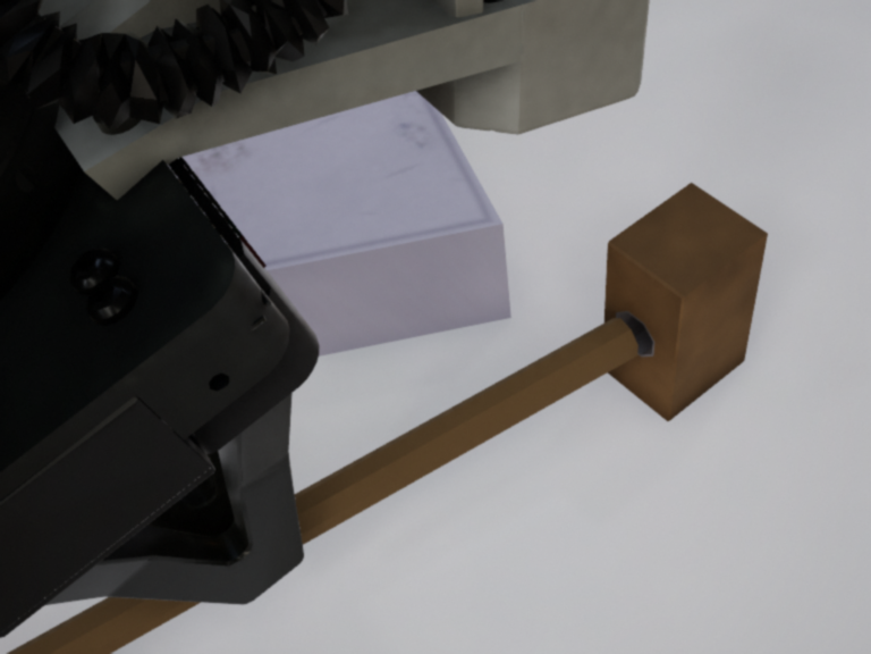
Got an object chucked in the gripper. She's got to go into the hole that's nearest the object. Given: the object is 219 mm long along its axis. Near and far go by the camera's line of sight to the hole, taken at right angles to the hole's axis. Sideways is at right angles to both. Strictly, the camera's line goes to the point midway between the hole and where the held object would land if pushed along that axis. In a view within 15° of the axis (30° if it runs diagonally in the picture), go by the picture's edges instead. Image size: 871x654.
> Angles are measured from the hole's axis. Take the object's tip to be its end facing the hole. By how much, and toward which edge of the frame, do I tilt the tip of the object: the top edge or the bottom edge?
7.3° toward the top edge
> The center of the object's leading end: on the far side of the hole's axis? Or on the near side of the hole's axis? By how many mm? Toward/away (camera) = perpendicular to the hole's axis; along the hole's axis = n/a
Near side, 1 mm
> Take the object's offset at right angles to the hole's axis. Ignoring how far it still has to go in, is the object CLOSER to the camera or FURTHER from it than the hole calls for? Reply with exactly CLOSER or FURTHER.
CLOSER
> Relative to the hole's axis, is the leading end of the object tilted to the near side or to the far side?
Near side
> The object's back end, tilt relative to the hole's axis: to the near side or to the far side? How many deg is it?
Far side, 5.8°
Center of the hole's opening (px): (634, 334)
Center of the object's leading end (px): (625, 336)
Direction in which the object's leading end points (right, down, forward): [0.85, -0.45, 0.26]
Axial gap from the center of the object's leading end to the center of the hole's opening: 3 mm
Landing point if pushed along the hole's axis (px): (635, 329)
